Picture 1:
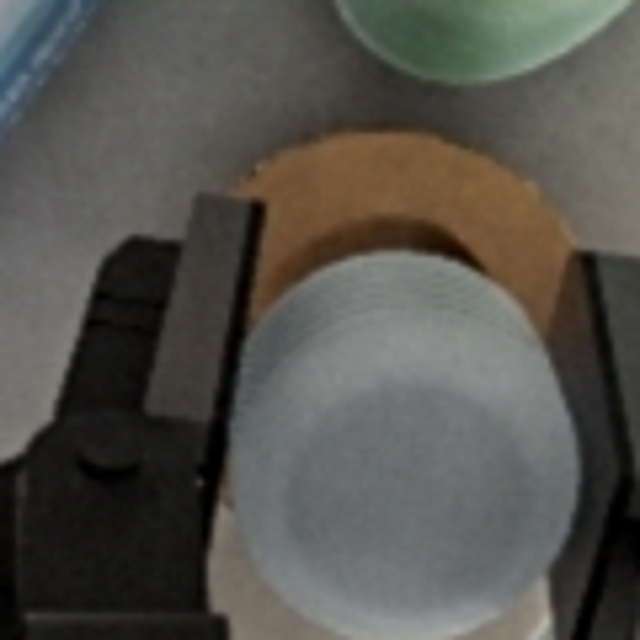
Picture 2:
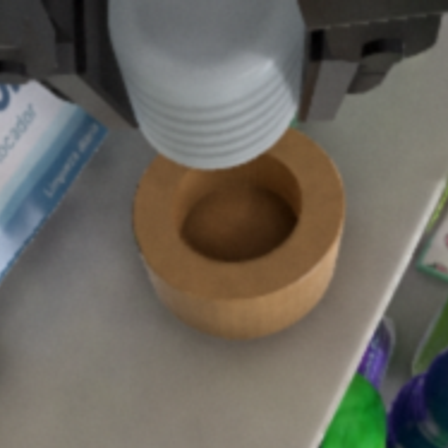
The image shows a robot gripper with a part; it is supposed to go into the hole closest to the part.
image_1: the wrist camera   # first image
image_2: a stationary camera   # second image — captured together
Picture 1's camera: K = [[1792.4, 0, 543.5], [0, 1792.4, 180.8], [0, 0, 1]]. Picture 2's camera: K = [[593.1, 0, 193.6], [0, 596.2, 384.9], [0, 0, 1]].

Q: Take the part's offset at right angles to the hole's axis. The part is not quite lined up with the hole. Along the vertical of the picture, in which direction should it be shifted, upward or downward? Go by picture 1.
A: Upward
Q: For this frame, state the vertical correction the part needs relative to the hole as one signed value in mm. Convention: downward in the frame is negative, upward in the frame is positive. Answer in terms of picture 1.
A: +1.1 mm
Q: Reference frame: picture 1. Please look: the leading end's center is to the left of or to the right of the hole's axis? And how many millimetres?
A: 1.6 mm left
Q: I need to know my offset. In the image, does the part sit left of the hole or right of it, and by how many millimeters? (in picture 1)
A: Left of it, 1.6 mm
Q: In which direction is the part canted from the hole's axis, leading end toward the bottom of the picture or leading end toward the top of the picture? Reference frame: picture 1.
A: up
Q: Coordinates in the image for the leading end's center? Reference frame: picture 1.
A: (393, 404)
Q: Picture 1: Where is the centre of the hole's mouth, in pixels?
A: (385, 349)
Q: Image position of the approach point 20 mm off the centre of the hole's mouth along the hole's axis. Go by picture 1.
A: (398, 370)
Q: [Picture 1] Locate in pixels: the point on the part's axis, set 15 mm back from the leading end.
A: (401, 462)
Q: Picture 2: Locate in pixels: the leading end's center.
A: (215, 88)
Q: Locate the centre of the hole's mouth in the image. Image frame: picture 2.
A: (235, 204)
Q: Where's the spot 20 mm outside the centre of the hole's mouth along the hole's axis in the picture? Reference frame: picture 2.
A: (230, 146)
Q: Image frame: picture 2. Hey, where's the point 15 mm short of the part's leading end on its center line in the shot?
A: (207, 30)
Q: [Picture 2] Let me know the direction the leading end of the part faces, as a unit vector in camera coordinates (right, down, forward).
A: [0.13, 0.11, 0.99]
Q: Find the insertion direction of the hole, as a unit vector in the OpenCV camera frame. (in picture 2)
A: [0.12, 0.31, 0.94]
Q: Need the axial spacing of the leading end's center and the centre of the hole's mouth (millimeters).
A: 36.7
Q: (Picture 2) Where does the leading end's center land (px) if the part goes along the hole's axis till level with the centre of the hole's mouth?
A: (229, 209)
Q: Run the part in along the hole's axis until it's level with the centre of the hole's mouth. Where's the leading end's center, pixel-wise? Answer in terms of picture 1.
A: (371, 359)
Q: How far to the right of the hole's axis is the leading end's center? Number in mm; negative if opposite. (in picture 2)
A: -1.6
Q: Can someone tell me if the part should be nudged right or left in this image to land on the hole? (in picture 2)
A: It should be nudged right.
